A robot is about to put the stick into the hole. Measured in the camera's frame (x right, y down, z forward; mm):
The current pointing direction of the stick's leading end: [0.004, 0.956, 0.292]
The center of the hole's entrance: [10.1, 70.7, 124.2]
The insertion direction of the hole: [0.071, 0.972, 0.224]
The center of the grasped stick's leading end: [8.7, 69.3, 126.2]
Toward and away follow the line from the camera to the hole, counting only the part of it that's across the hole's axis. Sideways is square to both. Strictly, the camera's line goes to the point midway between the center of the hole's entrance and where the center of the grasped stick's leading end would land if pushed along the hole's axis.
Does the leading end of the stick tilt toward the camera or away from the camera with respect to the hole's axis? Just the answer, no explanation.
away
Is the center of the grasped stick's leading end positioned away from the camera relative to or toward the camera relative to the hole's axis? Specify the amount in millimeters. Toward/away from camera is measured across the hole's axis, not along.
away, 2.2 mm
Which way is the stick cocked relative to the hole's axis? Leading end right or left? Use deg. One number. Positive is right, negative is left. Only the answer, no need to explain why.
-4
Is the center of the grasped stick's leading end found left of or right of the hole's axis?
left
